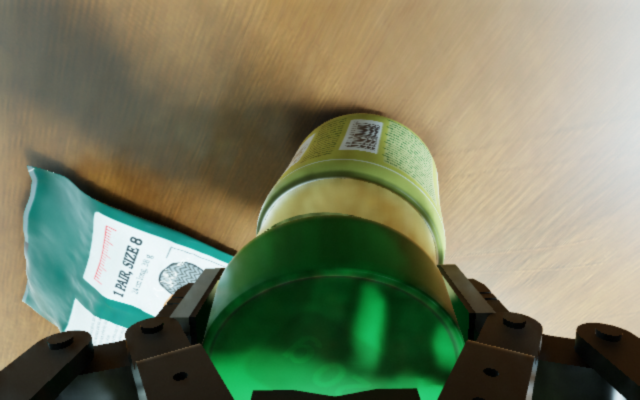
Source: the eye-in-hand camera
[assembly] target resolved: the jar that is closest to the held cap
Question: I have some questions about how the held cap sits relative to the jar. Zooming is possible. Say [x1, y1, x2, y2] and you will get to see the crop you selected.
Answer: [100, 10, 490, 400]
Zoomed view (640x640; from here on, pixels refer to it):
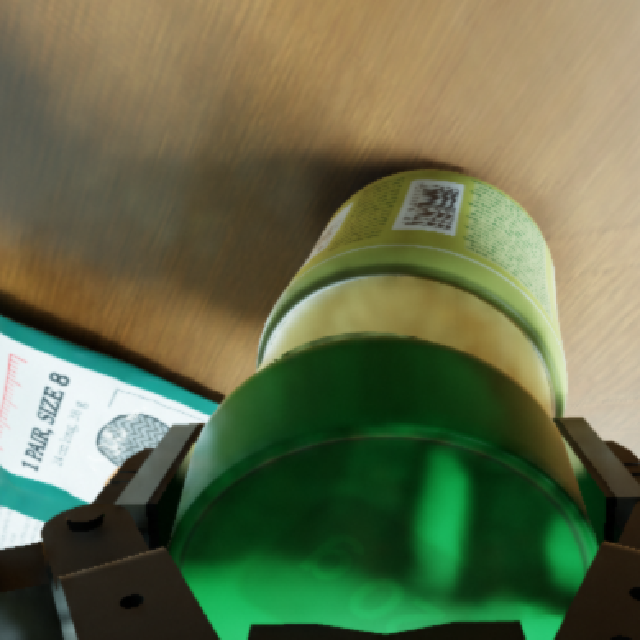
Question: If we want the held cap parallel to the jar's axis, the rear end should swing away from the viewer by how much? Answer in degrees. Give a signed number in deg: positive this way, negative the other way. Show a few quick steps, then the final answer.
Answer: If it were straight, the held cap would be seen about 46° from end-on
It's seen about 41° from end-on
Its rear end leans 46 - 41 = 5° toward the viewer, so its leading end points away from the viewer
=> 5
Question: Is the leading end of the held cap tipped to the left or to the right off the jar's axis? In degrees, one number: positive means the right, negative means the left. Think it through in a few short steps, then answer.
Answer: Leading end at (379, 503)
20 mm back along its center line: (381, 591)
If it were straight, that would be at (357, 595)
The difference has a component of 22.9 px to the right
At about 6.45 px/mm, that's 22.9 / 6.45 = 3.6 mm
Its rear end leans asin(3.6 / 20) = 10° that way, so its leading end points to the left
=> -10
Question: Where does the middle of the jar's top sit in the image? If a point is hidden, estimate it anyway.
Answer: (387, 468)
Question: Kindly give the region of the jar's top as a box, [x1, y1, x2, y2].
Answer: [232, 334, 551, 577]
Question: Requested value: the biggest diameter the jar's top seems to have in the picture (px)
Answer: 328
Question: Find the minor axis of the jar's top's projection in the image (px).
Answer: 241
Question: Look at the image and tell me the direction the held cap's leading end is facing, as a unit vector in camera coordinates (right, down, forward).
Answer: [0.00, -0.45, 0.89]
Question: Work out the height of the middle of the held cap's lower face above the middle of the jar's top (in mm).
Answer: 9.3
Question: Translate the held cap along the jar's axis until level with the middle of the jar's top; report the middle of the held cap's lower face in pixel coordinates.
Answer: (387, 467)
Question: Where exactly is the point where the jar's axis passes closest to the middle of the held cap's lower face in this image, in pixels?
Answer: (379, 504)
